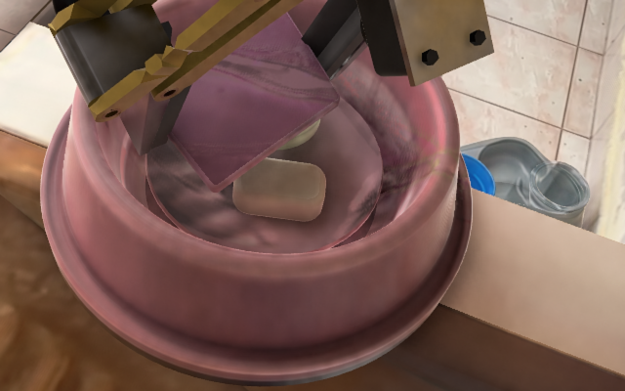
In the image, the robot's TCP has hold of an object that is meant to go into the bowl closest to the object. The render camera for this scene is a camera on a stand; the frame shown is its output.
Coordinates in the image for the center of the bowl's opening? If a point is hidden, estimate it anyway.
(271, 102)
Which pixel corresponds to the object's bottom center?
(243, 90)
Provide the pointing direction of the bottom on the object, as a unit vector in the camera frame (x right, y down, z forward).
[-0.13, 0.57, 0.82]
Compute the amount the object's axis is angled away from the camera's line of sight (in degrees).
43
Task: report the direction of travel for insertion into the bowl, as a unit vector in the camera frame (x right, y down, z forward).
[-0.13, 0.56, 0.82]
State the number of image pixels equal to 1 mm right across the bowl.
2.3
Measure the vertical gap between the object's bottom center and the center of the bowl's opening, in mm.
1.9
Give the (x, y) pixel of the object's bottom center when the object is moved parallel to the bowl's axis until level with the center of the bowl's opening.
(242, 93)
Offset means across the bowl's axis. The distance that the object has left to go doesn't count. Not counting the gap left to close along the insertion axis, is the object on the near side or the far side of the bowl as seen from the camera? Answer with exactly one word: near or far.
far
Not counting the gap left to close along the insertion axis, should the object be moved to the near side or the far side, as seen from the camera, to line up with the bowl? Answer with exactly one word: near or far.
near
